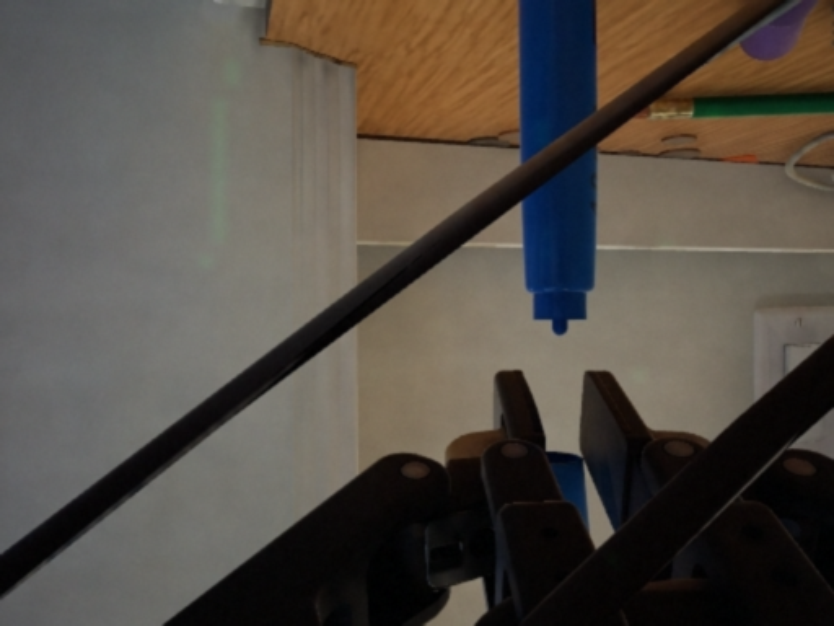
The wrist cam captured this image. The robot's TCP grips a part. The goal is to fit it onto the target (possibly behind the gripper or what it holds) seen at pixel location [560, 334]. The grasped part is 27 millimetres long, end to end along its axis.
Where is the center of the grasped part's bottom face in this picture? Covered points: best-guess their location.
(552, 457)

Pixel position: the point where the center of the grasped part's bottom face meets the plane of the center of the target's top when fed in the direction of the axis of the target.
(551, 333)

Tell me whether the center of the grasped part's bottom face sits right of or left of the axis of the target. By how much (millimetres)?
2.0 mm left

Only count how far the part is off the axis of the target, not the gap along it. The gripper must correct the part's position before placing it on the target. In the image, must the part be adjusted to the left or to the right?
To the right
